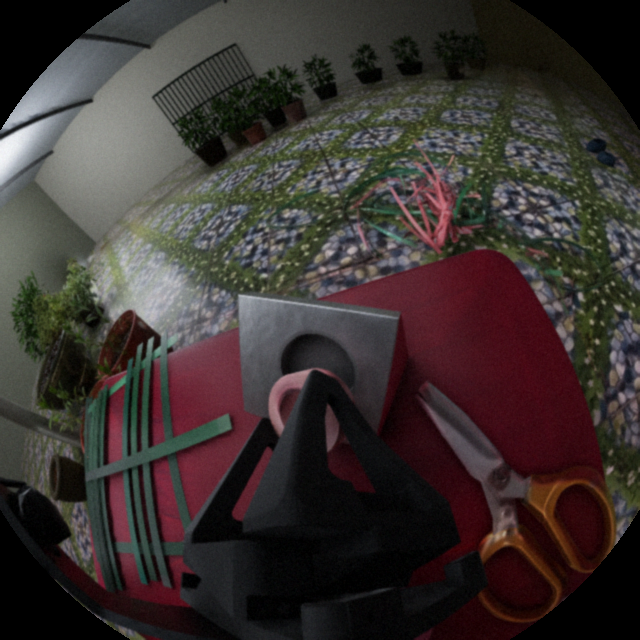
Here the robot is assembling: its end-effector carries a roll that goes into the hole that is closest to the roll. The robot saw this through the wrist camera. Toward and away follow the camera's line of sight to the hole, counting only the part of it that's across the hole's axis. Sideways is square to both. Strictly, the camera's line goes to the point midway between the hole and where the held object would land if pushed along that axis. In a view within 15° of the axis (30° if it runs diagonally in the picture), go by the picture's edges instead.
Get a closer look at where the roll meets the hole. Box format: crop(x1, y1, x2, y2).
crop(200, 290, 420, 510)
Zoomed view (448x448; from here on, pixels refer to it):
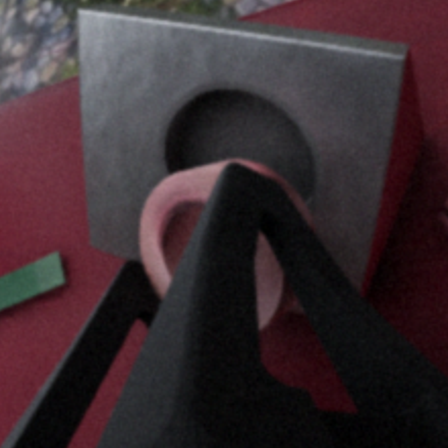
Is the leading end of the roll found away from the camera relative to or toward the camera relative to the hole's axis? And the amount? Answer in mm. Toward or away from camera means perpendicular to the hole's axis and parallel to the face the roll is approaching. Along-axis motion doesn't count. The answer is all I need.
8.4 mm away
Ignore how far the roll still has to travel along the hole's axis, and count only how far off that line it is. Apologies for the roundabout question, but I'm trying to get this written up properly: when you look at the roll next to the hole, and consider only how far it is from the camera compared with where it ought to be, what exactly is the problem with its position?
It's too far from the camera
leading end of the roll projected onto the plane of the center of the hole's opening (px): (261, 215)
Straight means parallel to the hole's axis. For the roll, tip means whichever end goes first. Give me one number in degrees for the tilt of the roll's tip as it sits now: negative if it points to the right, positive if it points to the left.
-18.6°
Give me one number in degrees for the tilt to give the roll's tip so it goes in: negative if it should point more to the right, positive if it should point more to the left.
+18.6°
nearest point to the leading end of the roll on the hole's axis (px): (217, 187)
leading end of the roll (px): (245, 239)
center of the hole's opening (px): (236, 166)
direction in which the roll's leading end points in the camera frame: [0.56, 0.01, 0.83]
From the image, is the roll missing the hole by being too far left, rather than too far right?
No
